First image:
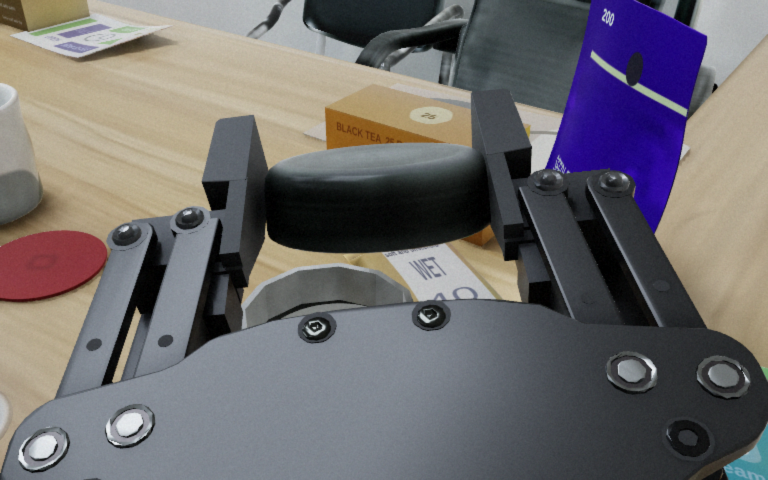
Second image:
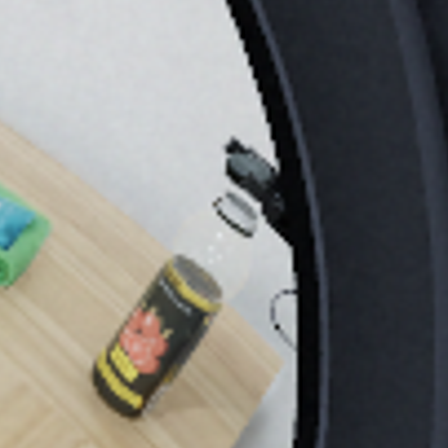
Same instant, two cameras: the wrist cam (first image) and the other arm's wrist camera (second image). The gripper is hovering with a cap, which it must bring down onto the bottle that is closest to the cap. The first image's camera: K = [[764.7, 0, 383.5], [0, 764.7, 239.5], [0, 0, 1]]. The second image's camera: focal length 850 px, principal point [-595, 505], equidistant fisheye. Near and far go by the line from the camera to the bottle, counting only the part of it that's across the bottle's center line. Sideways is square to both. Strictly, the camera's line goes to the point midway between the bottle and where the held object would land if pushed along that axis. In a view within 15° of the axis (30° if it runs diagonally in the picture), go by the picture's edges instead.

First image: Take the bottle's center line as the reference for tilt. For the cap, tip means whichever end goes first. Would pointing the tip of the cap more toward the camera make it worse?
Yes
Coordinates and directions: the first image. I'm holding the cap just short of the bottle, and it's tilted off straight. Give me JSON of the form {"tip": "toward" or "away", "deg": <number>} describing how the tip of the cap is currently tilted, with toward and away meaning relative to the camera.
{"tip": "toward", "deg": 18}
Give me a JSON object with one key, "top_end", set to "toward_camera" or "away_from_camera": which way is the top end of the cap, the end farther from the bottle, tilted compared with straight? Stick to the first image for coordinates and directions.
{"top_end": "away_from_camera"}
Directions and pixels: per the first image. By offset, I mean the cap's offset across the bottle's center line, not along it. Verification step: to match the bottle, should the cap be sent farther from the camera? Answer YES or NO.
NO
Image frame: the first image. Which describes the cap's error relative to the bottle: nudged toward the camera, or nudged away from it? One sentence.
It's nudged away from the camera.
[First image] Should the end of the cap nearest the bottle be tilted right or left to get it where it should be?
left
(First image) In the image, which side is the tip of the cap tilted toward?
Right
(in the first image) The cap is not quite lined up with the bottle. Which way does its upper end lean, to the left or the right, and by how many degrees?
To the left, 3°
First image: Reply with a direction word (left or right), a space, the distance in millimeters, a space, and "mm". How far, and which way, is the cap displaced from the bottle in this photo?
right 10 mm
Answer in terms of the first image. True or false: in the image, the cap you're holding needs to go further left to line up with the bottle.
True
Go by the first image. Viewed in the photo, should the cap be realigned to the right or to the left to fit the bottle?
Left
